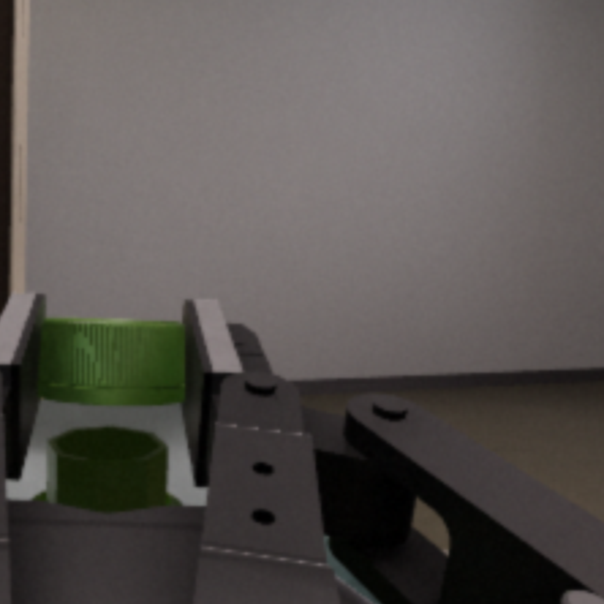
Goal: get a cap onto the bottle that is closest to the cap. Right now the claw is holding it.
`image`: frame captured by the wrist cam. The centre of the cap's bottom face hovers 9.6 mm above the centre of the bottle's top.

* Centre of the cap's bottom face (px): (111, 397)
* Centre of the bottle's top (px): (107, 443)
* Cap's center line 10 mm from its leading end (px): (112, 347)
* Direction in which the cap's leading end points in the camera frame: [-0.03, 1.00, -0.09]
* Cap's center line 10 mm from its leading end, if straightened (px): (112, 348)
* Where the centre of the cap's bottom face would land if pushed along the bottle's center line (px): (110, 443)

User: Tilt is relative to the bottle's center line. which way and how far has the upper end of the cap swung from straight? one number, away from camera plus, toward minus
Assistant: +8°

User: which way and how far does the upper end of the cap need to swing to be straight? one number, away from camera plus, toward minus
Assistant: -8°
